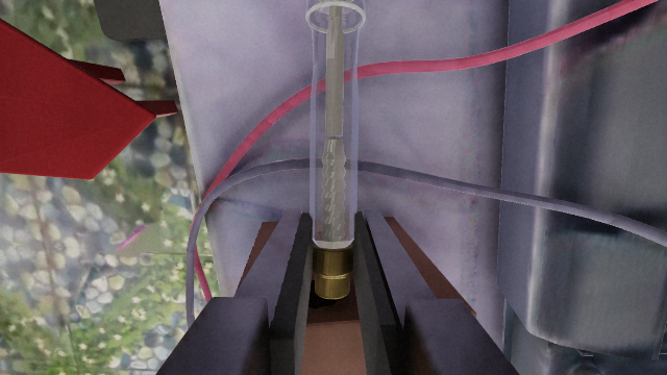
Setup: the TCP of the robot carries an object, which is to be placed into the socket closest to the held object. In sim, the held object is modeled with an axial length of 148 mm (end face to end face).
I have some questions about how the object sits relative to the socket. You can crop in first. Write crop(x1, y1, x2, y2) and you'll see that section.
crop(180, 95, 460, 375)
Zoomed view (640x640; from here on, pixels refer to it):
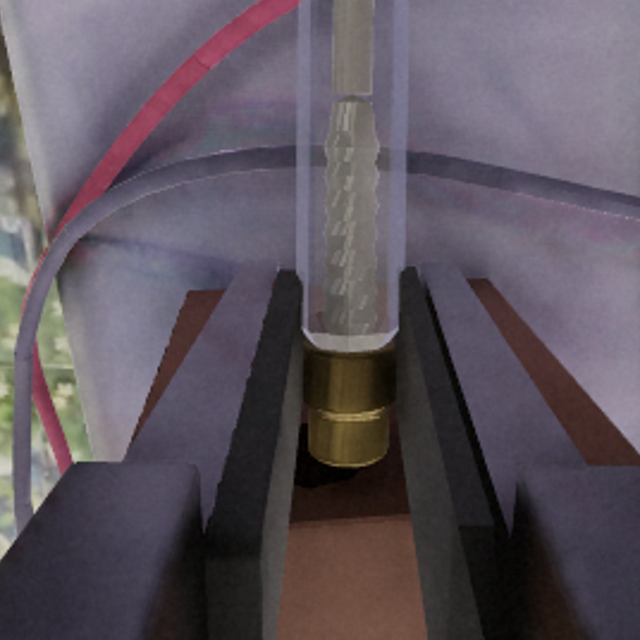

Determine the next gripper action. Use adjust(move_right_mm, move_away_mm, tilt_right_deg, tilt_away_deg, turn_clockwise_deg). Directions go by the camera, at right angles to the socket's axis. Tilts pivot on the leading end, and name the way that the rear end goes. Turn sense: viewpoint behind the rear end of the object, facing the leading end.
adjust(-3.9, 4.8, -1, -10, 0)

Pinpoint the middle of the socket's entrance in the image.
(314, 451)

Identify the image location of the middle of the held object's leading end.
(347, 455)

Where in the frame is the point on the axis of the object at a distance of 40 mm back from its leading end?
(351, 104)

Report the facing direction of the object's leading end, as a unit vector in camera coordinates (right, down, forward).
[-0.01, 1.00, 0.07]

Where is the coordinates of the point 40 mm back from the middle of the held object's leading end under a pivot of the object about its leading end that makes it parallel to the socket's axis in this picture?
(345, 104)

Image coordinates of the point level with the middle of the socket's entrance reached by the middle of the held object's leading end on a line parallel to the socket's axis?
(348, 476)
